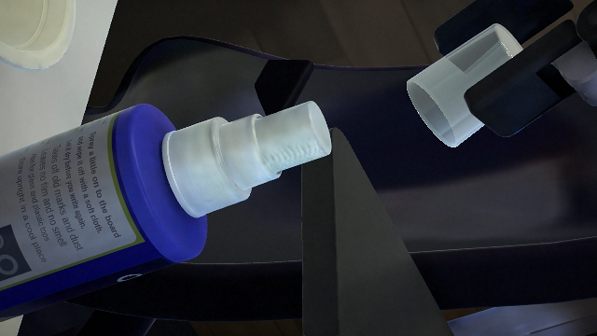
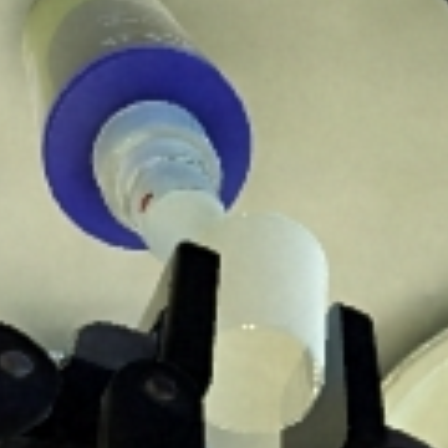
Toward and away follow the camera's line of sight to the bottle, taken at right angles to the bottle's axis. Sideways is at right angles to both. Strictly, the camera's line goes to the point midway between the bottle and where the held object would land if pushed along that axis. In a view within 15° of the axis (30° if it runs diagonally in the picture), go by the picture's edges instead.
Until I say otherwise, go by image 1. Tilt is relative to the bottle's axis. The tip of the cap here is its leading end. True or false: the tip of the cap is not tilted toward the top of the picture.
True
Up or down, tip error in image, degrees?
Down 16°
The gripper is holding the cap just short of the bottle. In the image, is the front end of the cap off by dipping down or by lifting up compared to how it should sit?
down
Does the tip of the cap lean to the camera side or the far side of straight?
It leans to the far side, by 6°.
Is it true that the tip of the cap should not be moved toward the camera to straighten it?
No
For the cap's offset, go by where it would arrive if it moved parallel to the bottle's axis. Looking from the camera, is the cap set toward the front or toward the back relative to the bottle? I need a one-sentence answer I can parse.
It is set toward the back.
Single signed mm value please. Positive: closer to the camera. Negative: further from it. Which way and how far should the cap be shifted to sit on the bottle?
2.2
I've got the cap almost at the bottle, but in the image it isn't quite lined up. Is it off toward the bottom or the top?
bottom
